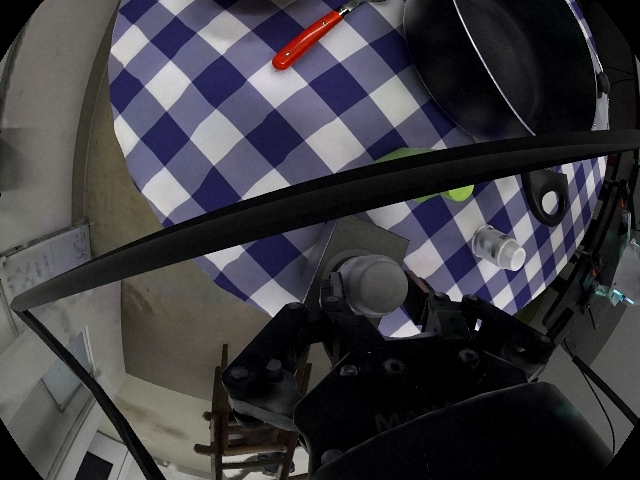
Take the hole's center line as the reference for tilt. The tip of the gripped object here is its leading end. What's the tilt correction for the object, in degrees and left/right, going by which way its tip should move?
5.2° left

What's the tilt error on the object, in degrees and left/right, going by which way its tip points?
5.2° right

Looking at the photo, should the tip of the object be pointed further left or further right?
It should be pointed further left.

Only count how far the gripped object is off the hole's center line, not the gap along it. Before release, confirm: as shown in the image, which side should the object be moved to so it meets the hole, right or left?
Left

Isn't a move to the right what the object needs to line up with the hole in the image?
No

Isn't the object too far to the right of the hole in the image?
Yes
